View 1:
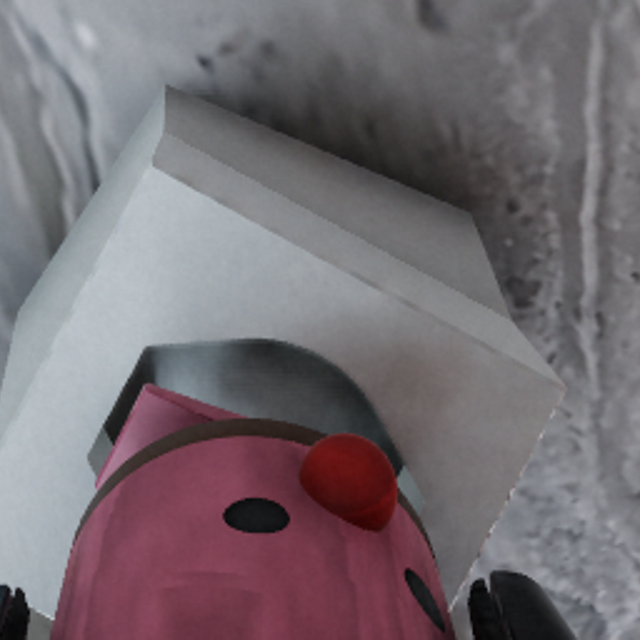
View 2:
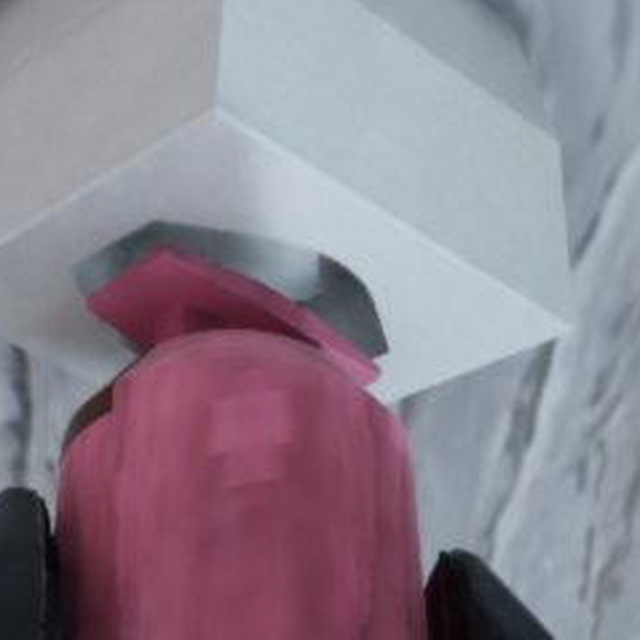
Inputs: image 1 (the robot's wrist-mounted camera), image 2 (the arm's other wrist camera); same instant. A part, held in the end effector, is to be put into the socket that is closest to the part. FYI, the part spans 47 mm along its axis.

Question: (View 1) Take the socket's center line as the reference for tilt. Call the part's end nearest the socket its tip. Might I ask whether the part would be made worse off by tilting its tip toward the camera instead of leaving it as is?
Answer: Yes
